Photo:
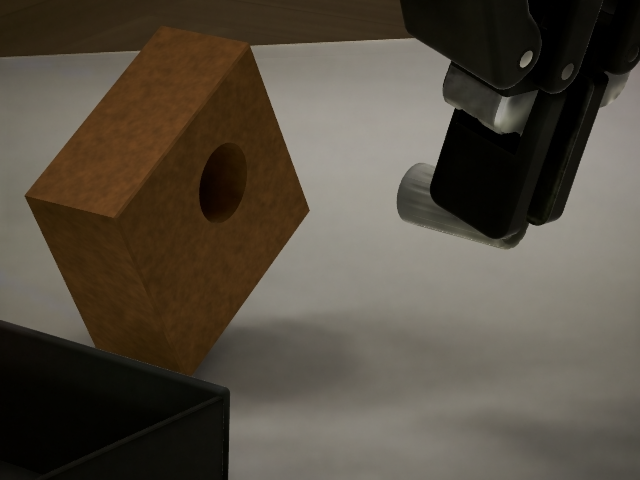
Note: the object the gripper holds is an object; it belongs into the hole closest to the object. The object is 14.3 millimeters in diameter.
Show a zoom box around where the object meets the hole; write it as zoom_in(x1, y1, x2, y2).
zoom_in(130, 0, 470, 340)
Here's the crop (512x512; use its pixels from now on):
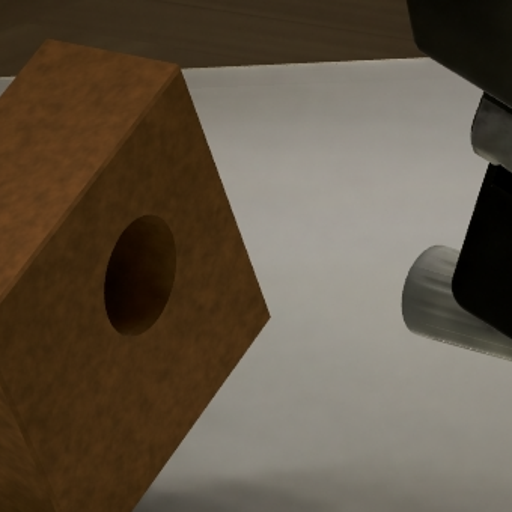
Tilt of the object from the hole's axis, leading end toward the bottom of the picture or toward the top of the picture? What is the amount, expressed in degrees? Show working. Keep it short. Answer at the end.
Leading end at (429, 290)
10 mm back along its center line: (481, 305)
If it were straight, that would be at (485, 302)
The difference has a component of 3.2 px toward the bottom of the picture
At about 6.64 px/mm, that's 3.2 / 6.64 = 0.5 mm
Its tail end leans asin(0.5 / 10) = 3° that way, so its leading end points toward the top of the picture
Answer: 3 degrees up
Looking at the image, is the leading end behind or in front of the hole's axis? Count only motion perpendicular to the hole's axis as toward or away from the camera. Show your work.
Leading end at (429, 290), hole at (140, 275)
Gap along the axis ≈ 45.7 mm
Pushed straight in, it lands at (182, 234)
Its miss has a component of 31.7 px away from the viewer
Scale that way ≈ 3.47 px/mm
Offset = 31.7 / 3.47 = 9.1 mm
Answer: behind
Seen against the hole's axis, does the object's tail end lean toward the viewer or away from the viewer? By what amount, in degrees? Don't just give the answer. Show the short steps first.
If it were straight, the object would be seen about 61° from end-on
It's seen about 55° from end-on
Its tail end leans 61 - 55 = 6° toward the viewer, so its leading end points away from the viewer
Answer: 6 degrees toward
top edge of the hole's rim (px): (154, 215)
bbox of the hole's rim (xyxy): [104, 214, 176, 336]
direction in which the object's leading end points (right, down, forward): [-0.77, -0.24, 0.60]
